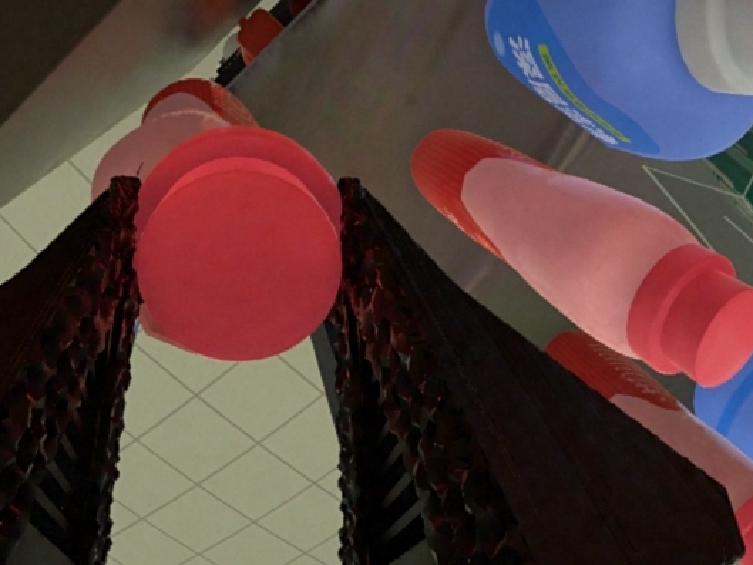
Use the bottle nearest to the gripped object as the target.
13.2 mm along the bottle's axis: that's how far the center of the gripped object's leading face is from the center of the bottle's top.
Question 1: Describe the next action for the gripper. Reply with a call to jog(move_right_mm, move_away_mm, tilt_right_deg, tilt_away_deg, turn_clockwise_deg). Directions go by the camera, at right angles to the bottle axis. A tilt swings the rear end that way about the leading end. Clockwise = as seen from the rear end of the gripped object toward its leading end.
jog(-7.1, 19.2, 1, 5, 0)

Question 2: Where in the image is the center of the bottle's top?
(197, 292)

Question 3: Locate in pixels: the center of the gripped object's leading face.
(238, 227)

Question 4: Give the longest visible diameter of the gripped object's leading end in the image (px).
204

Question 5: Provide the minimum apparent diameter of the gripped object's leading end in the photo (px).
194

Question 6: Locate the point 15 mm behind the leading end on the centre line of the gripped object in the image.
(238, 249)

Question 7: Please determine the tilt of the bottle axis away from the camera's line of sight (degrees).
25

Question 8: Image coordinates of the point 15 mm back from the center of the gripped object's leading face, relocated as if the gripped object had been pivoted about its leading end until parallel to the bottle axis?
(239, 257)

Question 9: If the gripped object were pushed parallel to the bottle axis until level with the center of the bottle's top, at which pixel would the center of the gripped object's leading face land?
(237, 206)
